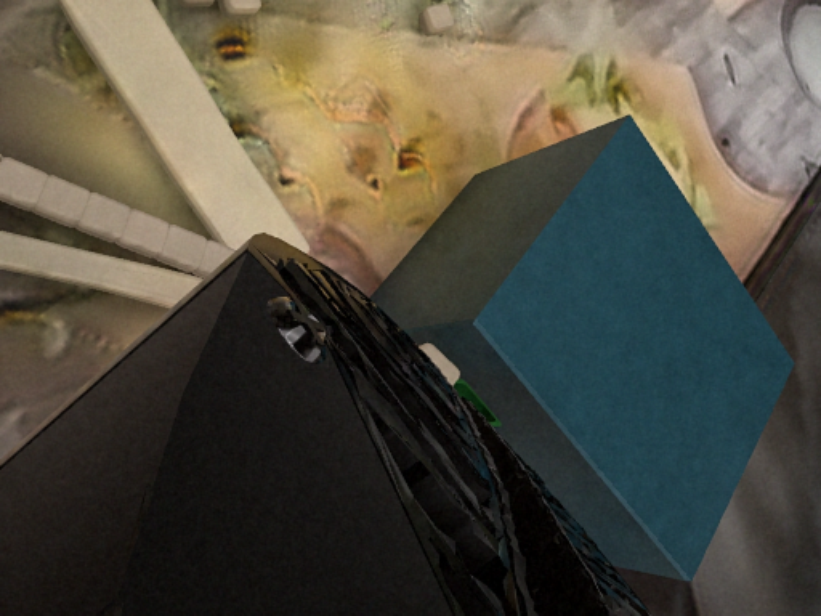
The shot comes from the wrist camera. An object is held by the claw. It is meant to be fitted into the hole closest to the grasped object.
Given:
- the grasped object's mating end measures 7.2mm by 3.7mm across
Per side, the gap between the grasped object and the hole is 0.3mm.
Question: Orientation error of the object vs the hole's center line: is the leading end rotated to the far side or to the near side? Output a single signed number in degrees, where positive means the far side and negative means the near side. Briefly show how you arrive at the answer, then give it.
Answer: If it were straight, the object would be seen about 64° from end-on
It's seen about 67° from end-on
Its back end leans 67 - 64 = 3° to the far side, so its leading end points to the near side
So: -3
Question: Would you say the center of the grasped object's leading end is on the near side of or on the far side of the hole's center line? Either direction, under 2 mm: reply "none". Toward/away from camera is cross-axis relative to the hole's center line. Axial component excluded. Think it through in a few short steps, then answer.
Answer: Leading end at (441, 358), hole at (471, 402)
Gap along the axis ≈ 1.2 mm
Pushed straight in, it lands at (446, 351)
Its miss has a component of 26.0 px to the near side
Scale that way ≈ 3.16 px/mm
Offset = 26.0 / 3.16 = 8.2 mm
So: Near side
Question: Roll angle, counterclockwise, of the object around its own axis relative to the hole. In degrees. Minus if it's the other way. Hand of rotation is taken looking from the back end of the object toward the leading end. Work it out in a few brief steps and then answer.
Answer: Across its leading end, its midline runs from (424, 341) to (458, 374)
Matched to the hole, that would run from (426, 340) to (456, 374)
So it's rolled about 11° counterclockwise
So: 11
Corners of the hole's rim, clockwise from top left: (445, 384), (464, 383), (497, 421), (478, 421)
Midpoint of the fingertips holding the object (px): (406, 393)
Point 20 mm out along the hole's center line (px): (391, 516)
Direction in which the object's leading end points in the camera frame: [0.59, -0.70, 0.41]
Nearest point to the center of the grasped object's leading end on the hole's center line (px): (467, 409)
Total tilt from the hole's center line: 4°
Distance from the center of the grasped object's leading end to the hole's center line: 10.8 mm
